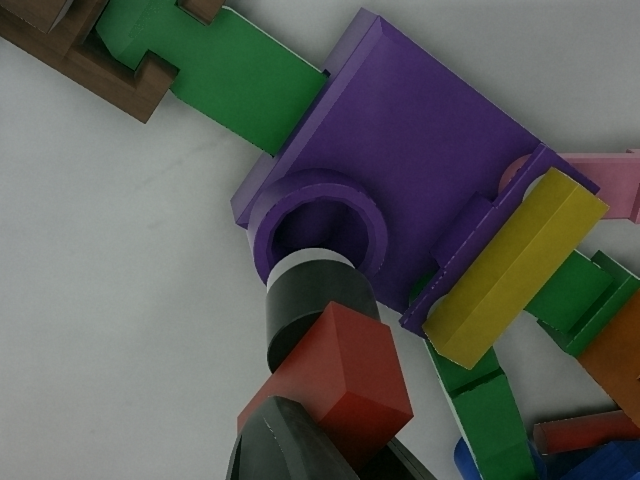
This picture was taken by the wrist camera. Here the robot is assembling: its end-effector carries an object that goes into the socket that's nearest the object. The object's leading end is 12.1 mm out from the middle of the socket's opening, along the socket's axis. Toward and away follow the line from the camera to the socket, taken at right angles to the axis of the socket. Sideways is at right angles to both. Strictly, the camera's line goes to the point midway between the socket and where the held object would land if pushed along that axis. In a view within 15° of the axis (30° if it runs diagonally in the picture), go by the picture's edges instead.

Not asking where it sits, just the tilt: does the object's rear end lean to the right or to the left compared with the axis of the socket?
left
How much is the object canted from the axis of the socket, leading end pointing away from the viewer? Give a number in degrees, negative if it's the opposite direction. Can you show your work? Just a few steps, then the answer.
If it were straight, the object would be seen about 32° from end-on
It's seen about 38° from end-on
Its rear end leans 38 - 32 = 6° away from the viewer, so its leading end points toward the viewer
Answer: -6
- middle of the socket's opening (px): x=322, y=248
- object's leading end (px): x=312, y=280
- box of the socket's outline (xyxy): [269, 198, 373, 294]
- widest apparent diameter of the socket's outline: 108 px
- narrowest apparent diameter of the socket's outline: 94 px
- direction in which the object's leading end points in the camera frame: [-0.10, -0.57, 0.82]
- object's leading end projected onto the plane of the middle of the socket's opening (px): x=302, y=256
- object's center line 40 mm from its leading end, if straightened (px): x=356, y=389
